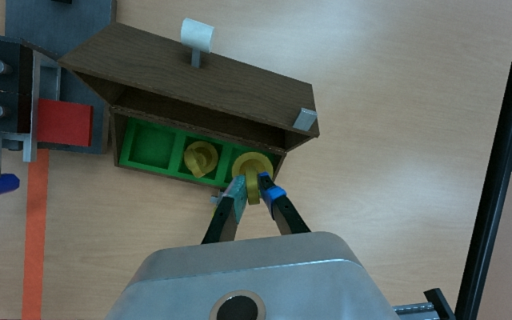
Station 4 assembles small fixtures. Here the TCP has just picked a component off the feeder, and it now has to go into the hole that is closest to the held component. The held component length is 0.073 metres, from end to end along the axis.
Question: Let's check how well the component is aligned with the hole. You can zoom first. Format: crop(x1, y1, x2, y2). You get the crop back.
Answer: crop(190, 130, 290, 230)
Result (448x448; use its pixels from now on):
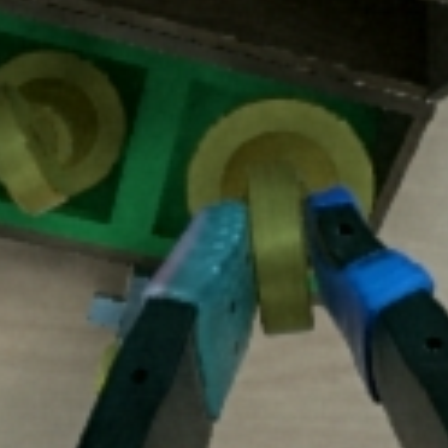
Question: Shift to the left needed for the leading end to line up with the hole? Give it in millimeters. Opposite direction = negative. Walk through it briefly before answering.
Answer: Leading end at (280, 184), hole at (250, 175)
Gap along the axis ≈ 45.2 mm
Pushed straight in, it lands at (259, 158)
Its miss has a component of 9.4 px to the right
Scale that way ≈ 3.77 px/mm
Offset = 9.4 / 3.77 = 2.5 mm
Final answer: 2.5
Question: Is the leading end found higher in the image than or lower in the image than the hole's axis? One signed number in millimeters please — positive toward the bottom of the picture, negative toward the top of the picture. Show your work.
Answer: Leading end at (280, 184), hole at (250, 175)
Gap along the axis ≈ 45.2 mm
Pushed straight in, it lands at (259, 158)
Its miss has a component of 17.1 px toward the top of the picture
Scale that way ≈ 3.69 px/mm
Offset = 17.1 / 3.69 = 4.6 mm
Final answer: -4.6
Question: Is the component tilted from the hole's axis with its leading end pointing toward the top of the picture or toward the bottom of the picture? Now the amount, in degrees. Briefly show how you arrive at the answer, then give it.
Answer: Leading end at (280, 184)
50 mm back along its center line: (280, 234)
If it were straight, that would be at (316, 230)
The difference has a component of 3.0 px toward the bottom of the picture
At about 5.74 px/mm, that's 3.0 / 5.74 = 0.5 mm
Its tail end leans asin(0.5 / 50) = 1° that way, so its leading end points toward the top of the picture
Final answer: up, 1°
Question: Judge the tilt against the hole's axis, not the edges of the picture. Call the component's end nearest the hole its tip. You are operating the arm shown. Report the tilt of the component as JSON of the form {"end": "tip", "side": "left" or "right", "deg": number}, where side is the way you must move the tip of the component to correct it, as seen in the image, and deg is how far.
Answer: {"end": "tip", "side": "left", "deg": 7}
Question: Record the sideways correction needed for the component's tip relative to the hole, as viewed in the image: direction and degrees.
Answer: Left, 7°
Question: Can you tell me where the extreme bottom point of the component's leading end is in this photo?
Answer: (280, 272)
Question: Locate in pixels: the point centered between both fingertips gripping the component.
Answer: (275, 206)
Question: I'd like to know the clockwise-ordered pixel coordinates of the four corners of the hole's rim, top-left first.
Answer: (190, 77), (349, 117), (307, 270), (149, 235)
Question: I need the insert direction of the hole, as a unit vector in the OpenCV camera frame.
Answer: [-0.14, -0.11, 0.98]
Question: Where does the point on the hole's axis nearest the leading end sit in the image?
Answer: (269, 205)
